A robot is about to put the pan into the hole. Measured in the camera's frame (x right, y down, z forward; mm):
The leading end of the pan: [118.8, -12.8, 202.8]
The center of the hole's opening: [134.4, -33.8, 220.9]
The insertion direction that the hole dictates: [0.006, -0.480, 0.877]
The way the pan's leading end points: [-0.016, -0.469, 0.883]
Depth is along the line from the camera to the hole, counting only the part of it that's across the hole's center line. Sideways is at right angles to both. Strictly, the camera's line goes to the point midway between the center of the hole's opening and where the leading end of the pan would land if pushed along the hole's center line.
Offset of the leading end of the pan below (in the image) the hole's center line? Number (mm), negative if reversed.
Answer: +16.5

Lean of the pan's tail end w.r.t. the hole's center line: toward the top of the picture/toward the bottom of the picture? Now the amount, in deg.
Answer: up, 1°

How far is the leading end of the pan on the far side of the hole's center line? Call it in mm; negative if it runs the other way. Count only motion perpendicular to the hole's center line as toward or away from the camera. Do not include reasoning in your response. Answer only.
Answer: -7.7

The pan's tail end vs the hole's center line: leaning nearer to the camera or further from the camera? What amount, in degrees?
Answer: further, 1°
